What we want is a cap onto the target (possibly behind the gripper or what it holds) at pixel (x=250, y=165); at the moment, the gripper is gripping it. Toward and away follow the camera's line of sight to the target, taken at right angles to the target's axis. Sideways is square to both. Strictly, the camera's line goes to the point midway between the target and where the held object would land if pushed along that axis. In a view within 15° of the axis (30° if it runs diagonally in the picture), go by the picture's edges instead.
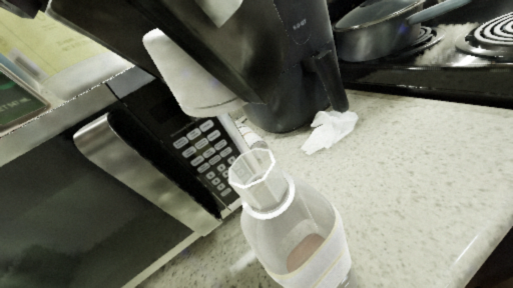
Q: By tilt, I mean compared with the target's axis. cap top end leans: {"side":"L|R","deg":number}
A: {"side":"R","deg":7.1}
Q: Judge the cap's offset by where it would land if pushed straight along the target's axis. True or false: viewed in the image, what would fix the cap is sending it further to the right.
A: False
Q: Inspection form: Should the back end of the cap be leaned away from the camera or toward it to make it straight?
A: The back end should be leaned 10.6° away from the camera.
